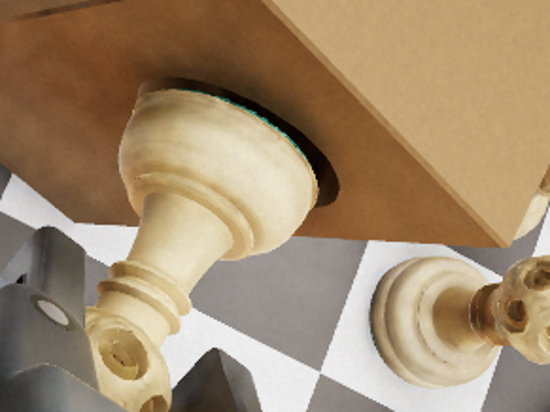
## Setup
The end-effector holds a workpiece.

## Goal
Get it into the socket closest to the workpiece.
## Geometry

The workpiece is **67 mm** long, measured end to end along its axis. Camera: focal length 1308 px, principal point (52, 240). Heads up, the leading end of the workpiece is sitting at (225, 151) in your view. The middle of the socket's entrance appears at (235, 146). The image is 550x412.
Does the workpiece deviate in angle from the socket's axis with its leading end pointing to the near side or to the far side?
Far side
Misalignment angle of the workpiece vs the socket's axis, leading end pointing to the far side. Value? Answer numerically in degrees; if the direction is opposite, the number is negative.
6
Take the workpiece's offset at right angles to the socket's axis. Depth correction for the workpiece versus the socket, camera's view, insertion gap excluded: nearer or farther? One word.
farther
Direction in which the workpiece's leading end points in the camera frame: [0.48, -0.80, 0.37]
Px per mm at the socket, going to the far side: 2.6
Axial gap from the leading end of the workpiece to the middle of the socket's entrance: 3.6 mm
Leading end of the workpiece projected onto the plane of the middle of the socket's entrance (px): (237, 130)
